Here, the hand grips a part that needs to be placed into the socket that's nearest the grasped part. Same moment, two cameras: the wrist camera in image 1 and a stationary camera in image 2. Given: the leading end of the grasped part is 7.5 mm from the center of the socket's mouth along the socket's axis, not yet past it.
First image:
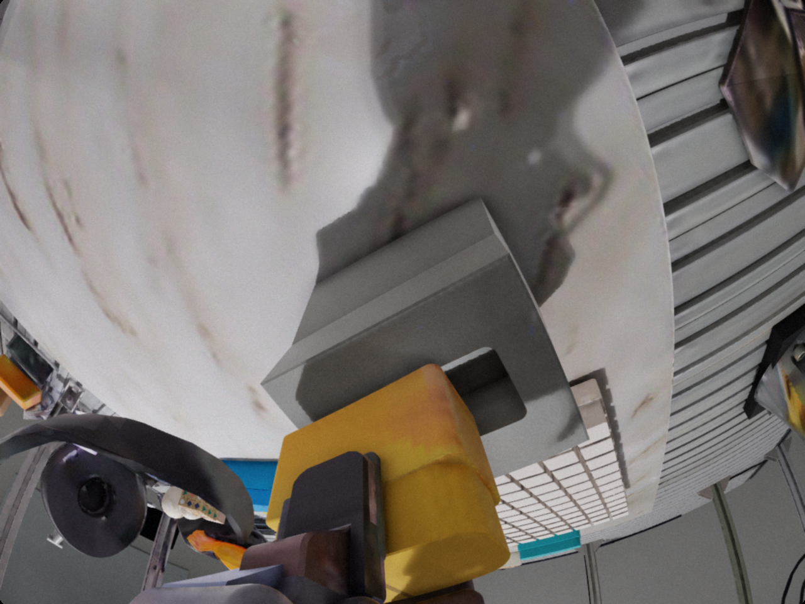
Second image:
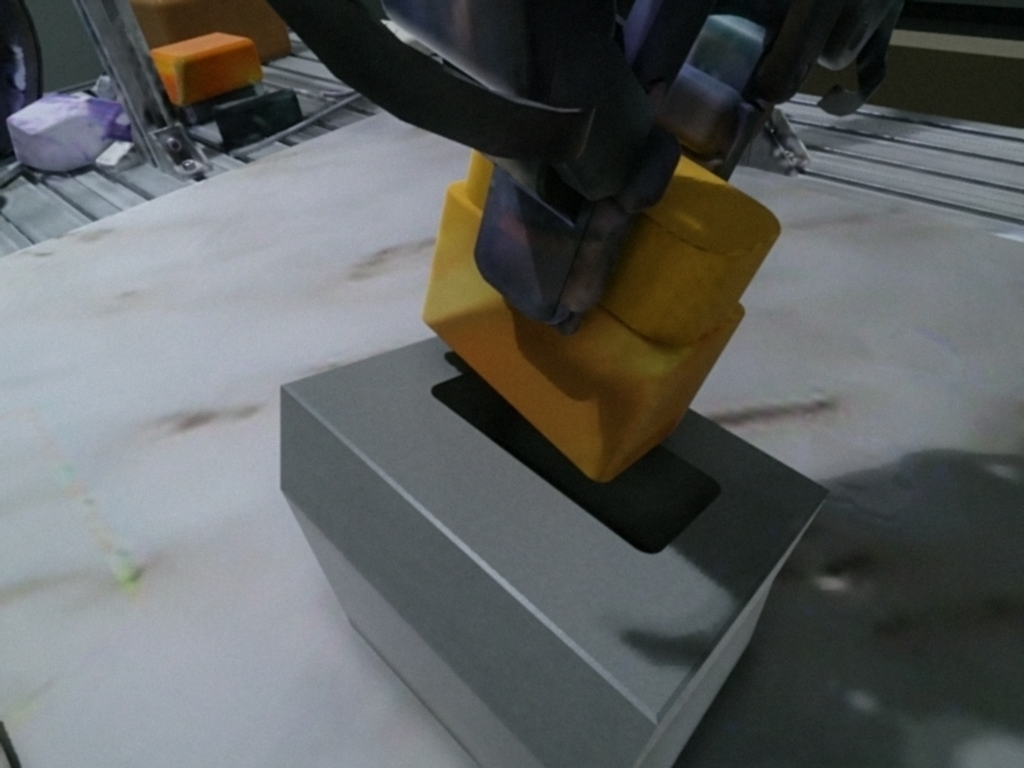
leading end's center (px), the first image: [376, 433]
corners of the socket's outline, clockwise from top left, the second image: [423, 389], [516, 353], [727, 487], [651, 560]
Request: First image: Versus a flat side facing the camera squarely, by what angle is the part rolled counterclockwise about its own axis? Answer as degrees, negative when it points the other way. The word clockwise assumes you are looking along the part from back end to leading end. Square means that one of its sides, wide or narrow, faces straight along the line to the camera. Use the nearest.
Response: 31.9
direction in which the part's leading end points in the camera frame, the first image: [-0.08, -0.38, 0.92]
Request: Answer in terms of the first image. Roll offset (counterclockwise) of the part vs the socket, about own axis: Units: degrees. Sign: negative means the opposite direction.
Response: -1.2
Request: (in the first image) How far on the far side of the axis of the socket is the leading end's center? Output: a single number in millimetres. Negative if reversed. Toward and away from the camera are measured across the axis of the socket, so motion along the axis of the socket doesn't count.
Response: 5.0
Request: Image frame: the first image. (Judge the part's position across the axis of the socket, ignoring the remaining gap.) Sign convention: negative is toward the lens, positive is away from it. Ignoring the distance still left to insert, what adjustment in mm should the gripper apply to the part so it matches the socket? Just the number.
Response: -5.0
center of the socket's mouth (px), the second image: [571, 436]
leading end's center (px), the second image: [545, 369]
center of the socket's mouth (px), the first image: [427, 418]
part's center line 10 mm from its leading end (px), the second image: [556, 340]
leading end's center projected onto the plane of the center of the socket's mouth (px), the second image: [538, 394]
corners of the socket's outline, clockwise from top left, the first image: [329, 414], [491, 342], [530, 415], [378, 470]
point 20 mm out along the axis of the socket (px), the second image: [594, 365]
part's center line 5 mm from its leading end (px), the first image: [376, 443]
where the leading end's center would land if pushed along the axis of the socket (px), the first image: [380, 419]
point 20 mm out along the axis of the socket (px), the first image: [423, 458]
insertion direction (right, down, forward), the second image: [-0.20, 0.82, 0.53]
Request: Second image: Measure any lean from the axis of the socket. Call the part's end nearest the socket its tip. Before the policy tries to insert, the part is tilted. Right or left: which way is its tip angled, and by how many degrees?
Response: Left, 4.7 degrees
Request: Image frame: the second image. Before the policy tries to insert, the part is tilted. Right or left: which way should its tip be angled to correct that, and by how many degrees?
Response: Right, 4.7 degrees
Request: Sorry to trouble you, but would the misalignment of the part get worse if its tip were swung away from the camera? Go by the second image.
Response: Yes
